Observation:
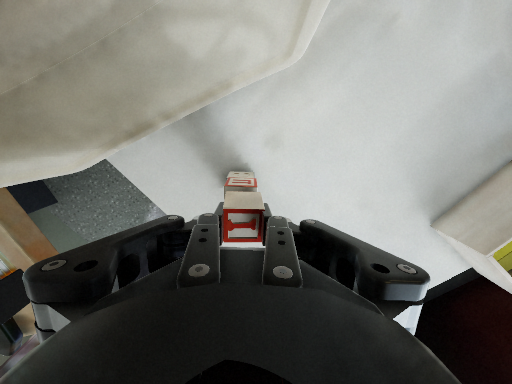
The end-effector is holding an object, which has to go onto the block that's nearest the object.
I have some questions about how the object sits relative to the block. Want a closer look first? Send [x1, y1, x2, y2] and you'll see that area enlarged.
[200, 140, 300, 240]
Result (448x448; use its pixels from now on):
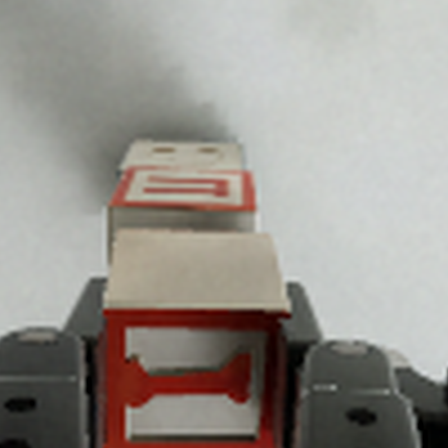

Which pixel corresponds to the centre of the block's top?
(181, 277)

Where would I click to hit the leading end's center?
(192, 298)

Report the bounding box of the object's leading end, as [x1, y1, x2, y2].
[115, 227, 273, 362]

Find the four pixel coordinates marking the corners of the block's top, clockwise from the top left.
(106, 203), (259, 209), (252, 346), (107, 341)

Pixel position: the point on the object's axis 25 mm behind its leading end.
(194, 370)

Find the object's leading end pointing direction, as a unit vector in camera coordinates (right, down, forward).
[-0.08, -0.42, 0.90]

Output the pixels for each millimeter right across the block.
4.9

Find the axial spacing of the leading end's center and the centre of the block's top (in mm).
5 mm

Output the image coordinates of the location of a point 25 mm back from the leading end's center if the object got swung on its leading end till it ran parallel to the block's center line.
(186, 358)

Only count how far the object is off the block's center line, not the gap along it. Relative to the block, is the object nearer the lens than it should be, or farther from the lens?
Farther

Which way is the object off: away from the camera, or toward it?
away

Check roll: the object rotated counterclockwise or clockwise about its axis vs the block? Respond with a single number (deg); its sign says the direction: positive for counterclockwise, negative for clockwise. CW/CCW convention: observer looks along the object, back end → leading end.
-1

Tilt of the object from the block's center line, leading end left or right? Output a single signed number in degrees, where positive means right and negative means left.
-4

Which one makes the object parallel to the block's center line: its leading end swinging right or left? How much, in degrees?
Right, 4°

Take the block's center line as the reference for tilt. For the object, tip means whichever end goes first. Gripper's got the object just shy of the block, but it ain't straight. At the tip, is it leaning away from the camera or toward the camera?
Toward

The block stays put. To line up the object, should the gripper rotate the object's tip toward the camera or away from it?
Rotate the tip 5° away from the camera.

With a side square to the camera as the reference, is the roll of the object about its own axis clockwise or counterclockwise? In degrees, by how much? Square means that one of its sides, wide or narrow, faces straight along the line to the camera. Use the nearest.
Clockwise, 3°
